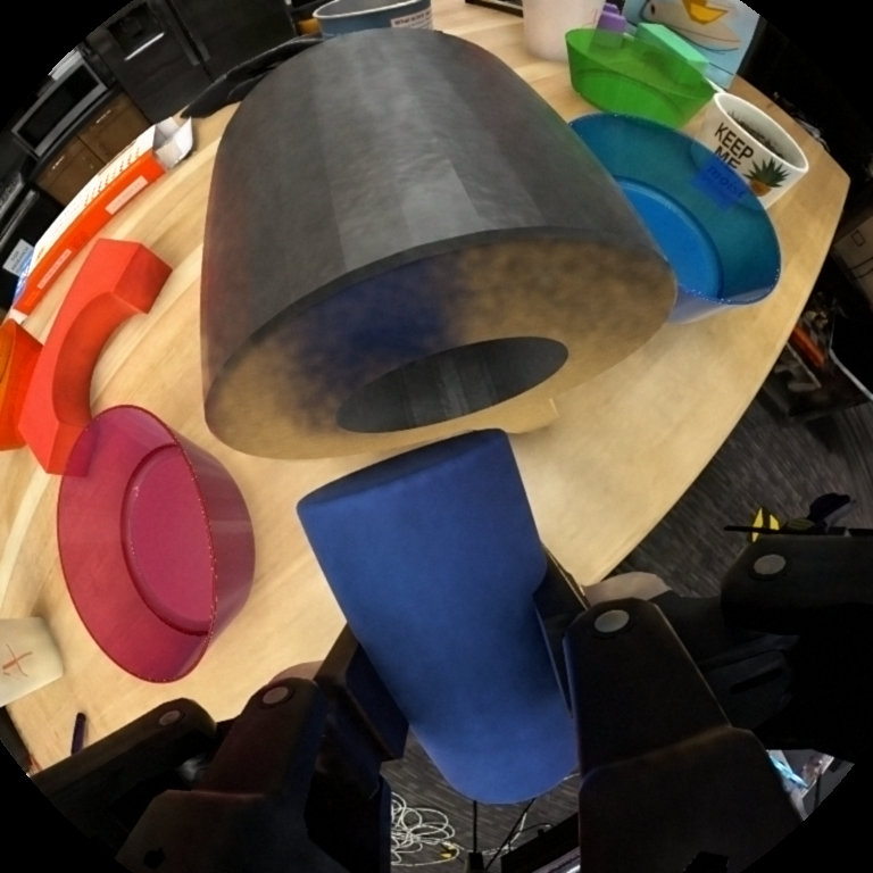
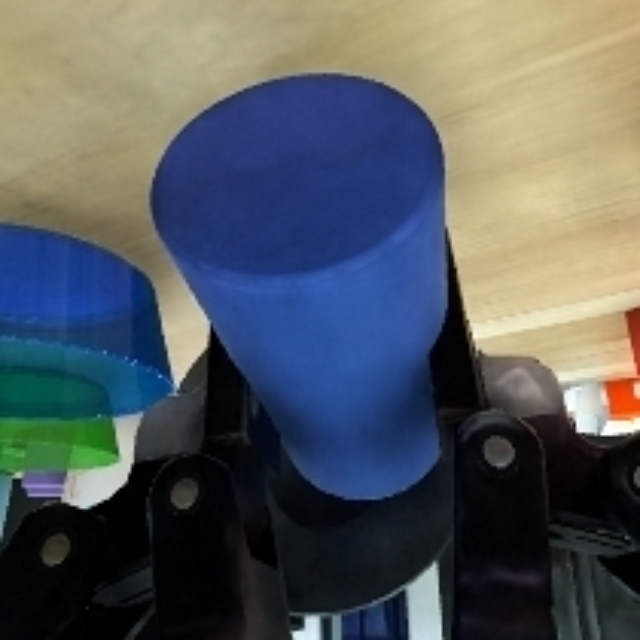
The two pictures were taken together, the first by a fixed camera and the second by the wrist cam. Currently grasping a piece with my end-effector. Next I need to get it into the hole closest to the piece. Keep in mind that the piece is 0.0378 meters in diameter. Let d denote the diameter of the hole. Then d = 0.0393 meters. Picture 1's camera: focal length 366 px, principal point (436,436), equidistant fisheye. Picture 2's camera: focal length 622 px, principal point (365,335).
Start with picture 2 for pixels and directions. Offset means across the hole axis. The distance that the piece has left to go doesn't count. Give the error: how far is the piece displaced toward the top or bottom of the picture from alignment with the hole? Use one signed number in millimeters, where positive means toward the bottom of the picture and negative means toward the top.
-3.8 mm

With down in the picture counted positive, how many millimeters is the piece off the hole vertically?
-3.8 mm

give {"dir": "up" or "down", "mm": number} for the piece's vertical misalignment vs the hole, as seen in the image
{"dir": "up", "mm": 3.8}

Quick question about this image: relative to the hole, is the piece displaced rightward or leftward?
It's displaced rightward.

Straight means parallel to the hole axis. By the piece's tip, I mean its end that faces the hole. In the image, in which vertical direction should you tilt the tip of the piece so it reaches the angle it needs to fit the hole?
Up

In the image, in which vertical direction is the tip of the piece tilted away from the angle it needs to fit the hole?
Down

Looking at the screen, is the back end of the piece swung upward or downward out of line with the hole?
upward

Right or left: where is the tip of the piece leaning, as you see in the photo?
right

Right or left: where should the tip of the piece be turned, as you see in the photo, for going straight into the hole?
left

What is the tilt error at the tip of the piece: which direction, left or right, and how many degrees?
Right, 4°
